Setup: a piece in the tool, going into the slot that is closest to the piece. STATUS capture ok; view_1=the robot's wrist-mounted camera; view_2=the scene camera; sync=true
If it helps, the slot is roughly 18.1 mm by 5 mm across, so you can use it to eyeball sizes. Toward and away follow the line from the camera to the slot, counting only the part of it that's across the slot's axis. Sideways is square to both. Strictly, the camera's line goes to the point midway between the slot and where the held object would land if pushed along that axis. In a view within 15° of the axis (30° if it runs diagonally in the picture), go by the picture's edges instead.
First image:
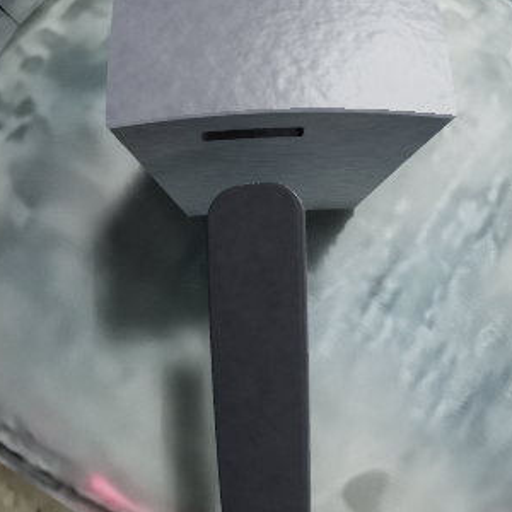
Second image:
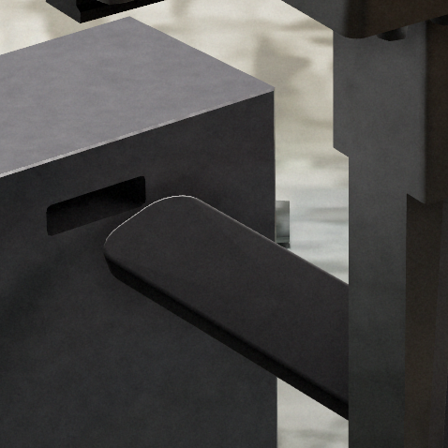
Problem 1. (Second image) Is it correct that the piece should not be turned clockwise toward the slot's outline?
No
